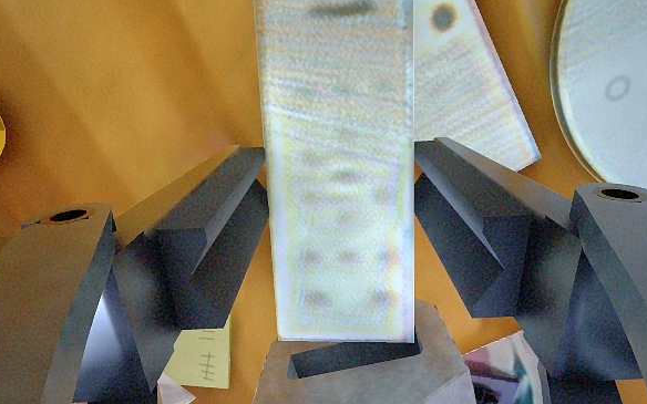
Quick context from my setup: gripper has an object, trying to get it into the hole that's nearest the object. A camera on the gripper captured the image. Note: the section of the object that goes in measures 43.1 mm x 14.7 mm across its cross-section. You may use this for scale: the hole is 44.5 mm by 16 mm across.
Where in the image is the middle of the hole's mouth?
[353, 354]
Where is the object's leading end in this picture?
[345, 335]
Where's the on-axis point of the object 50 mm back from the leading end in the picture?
[340, 179]
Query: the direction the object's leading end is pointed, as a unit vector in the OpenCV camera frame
[0.04, 0.99, 0.13]
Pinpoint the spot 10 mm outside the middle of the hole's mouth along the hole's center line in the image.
[345, 327]
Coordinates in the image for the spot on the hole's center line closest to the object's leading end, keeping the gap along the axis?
[347, 335]
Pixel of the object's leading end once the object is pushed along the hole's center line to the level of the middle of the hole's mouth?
[351, 354]
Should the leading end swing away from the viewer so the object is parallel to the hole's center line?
Yes
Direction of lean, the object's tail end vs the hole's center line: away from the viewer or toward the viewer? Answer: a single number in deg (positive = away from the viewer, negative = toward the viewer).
+5
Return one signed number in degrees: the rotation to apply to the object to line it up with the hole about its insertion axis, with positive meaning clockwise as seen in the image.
-4
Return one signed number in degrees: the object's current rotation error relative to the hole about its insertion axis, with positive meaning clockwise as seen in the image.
4
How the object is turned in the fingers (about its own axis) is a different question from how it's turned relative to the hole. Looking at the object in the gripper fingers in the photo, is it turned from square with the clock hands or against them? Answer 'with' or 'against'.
with
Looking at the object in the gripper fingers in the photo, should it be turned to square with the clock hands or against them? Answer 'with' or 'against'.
against
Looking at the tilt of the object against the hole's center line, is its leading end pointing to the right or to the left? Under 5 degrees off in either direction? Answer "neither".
Left
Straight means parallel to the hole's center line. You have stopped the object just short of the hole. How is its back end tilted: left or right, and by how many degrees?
Right, 14°
